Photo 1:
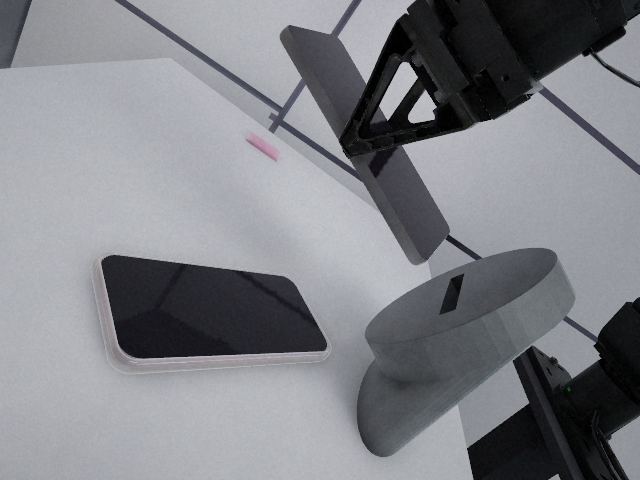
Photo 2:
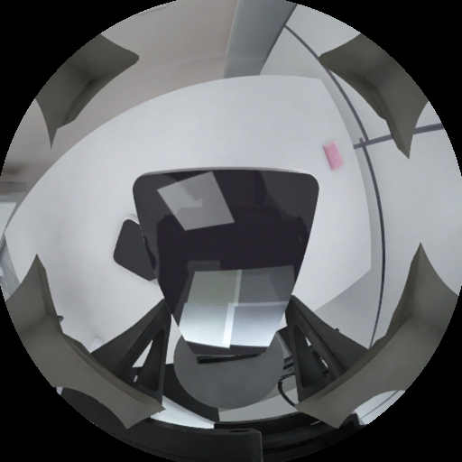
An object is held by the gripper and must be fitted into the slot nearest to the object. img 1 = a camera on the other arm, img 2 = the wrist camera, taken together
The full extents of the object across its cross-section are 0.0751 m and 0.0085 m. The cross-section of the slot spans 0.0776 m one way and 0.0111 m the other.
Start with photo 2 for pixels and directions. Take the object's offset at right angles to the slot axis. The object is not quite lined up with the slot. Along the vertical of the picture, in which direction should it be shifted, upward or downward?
Upward
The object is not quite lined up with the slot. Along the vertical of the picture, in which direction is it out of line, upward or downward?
Downward
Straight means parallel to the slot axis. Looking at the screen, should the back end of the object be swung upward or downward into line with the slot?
downward
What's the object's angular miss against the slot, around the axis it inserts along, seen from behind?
8 degrees clockwise
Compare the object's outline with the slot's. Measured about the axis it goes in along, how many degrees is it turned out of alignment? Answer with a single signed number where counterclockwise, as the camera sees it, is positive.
-8 degrees
